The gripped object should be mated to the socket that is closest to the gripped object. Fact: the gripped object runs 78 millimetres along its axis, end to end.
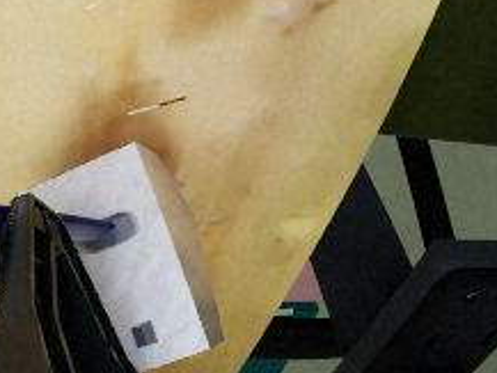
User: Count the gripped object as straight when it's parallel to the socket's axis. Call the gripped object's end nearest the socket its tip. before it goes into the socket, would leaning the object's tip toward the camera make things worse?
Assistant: yes

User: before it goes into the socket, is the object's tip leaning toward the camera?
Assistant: yes
